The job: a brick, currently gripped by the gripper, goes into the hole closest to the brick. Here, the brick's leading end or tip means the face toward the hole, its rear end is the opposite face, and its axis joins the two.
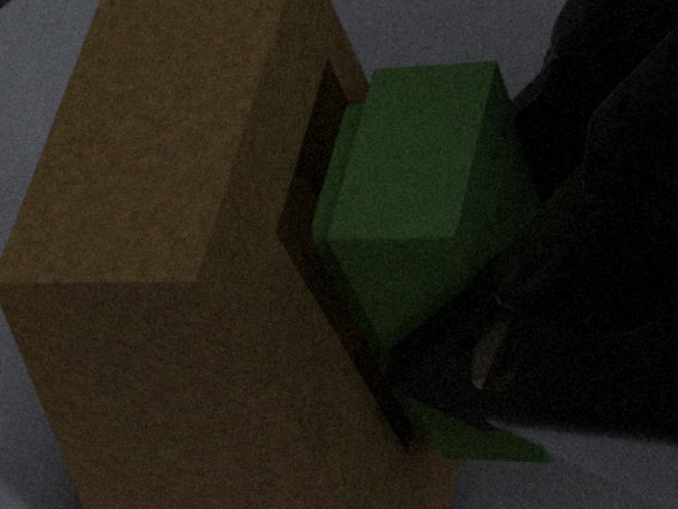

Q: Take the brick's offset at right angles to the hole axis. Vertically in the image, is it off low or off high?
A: Low

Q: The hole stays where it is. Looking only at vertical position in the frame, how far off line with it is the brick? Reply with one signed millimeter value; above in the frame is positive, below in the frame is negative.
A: -1.3 mm

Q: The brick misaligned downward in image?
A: Yes

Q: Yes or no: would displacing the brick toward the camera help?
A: Yes

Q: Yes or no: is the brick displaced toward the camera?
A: No

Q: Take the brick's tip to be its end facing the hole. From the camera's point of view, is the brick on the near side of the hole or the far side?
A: The far side.
